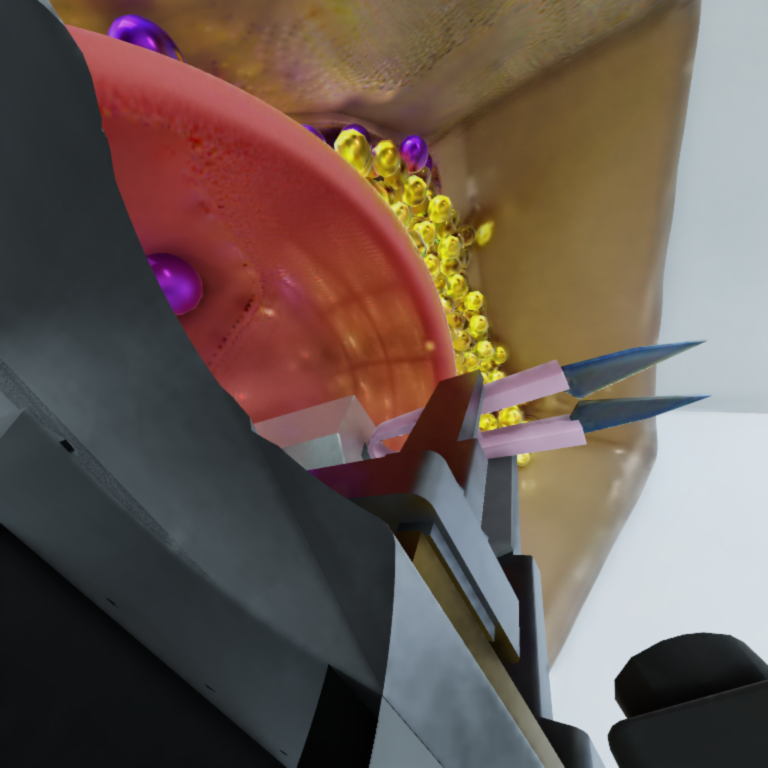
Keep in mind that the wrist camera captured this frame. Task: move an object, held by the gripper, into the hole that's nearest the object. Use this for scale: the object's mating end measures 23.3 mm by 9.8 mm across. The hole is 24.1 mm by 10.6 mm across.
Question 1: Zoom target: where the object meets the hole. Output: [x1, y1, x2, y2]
[360, 330, 630, 600]
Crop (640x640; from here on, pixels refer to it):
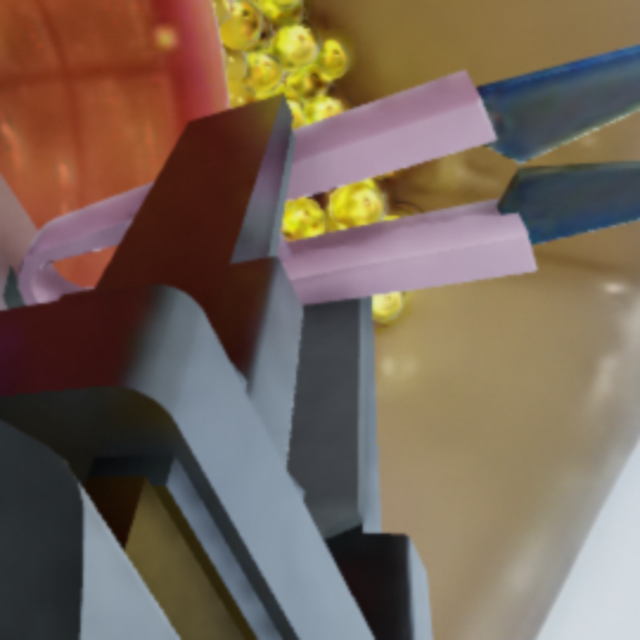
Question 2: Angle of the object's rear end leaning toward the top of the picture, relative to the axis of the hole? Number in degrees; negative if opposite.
-1
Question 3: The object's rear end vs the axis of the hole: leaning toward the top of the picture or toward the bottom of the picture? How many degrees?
Down, 1°
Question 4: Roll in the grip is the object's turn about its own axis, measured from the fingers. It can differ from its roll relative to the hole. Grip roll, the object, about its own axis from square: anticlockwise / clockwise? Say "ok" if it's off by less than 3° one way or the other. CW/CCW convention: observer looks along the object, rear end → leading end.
ok
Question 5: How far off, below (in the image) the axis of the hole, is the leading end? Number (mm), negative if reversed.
-8.4
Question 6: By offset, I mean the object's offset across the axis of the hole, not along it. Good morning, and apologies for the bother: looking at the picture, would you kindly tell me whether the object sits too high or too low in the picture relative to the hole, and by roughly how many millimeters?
Too high, by 8.4 mm
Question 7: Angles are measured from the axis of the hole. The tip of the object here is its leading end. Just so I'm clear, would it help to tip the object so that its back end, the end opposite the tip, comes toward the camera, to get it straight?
No
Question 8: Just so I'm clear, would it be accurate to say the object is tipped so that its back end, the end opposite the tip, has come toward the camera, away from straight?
Yes
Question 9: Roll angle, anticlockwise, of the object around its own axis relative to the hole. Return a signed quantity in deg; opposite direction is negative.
1
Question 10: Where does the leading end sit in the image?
(31, 285)
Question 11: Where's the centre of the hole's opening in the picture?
(29, 335)
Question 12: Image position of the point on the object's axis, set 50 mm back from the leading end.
(304, 218)
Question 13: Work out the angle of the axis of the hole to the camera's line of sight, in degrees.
74°
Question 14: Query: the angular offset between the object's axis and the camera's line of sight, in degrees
58°
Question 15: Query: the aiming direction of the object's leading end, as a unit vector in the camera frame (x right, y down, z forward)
[-0.84, 0.30, 0.44]
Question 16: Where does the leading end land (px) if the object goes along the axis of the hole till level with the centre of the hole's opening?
(21, 288)
